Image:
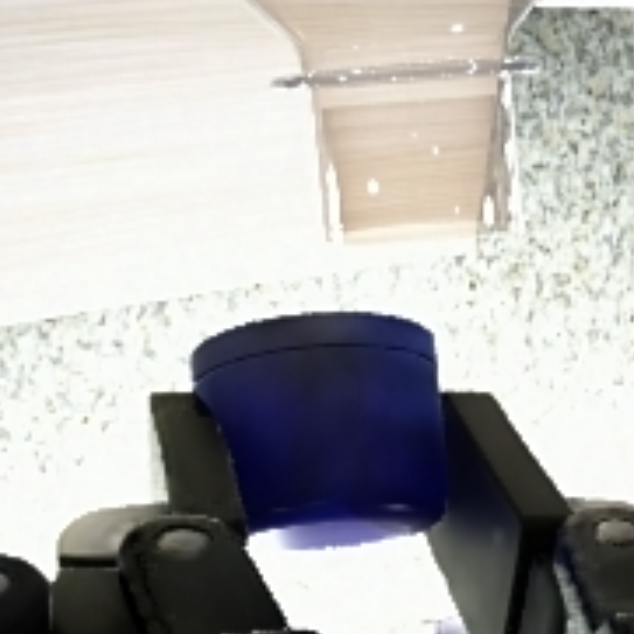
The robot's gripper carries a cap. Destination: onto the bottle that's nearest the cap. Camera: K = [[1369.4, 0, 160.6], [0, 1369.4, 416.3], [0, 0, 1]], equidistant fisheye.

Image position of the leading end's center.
[312, 349]

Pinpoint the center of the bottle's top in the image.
[419, 231]

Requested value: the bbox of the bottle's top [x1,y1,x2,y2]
[316, 220, 522, 244]

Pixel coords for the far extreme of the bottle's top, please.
[414, 223]

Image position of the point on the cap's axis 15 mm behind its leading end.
[322, 468]

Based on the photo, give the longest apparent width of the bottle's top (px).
207

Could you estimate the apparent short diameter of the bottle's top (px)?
19

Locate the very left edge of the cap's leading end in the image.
[190, 361]

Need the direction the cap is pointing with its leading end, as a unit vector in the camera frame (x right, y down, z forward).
[-0.05, -0.97, 0.25]

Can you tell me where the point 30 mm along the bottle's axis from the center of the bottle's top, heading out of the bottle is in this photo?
[434, 469]

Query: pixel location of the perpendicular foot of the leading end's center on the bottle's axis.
[427, 341]

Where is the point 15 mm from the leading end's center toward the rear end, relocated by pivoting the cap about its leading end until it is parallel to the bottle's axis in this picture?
[321, 466]

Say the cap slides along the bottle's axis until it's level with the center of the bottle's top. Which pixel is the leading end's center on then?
[303, 240]

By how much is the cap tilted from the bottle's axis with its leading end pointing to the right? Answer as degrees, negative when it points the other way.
-1

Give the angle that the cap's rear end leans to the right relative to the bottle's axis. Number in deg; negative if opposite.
1

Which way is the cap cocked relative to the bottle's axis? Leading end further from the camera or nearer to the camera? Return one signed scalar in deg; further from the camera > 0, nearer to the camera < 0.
26

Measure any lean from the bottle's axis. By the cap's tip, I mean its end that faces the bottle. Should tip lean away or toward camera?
toward
